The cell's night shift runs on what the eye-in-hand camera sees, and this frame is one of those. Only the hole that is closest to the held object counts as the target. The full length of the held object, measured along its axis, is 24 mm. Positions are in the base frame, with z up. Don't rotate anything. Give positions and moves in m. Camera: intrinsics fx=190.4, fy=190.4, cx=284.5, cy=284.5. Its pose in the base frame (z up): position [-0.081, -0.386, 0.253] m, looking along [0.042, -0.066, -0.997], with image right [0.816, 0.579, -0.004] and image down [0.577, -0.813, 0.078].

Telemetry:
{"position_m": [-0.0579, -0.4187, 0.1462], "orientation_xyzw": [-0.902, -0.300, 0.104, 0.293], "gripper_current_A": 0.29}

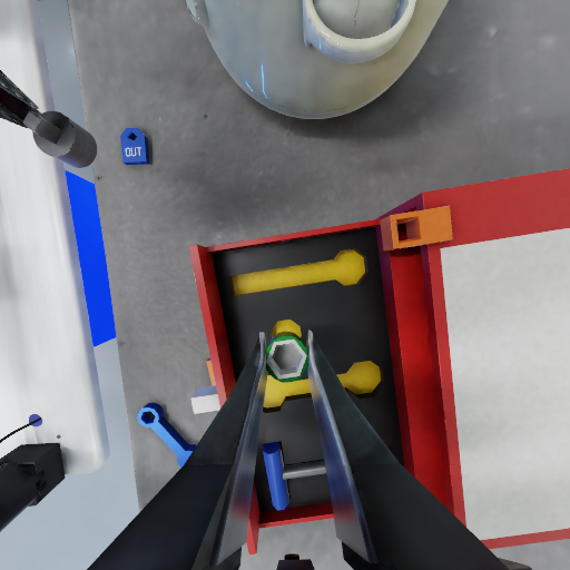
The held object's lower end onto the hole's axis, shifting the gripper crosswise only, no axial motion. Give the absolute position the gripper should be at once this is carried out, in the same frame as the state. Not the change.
[-0.0557, -0.4217, 0.1462]

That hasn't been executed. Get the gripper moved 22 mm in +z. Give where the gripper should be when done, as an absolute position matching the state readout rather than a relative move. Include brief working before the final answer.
Now at [-0.0579, -0.4187, 0.1462]
Move by [0.0000, 0.0000, 0.0220]
x: -0.0579 + 0.0000 = -0.0579
y: -0.4187 + 0.0000 = -0.4187
z: 0.1462 + 0.0220 = 0.1682
Answer: [-0.0579, -0.4187, 0.1682]
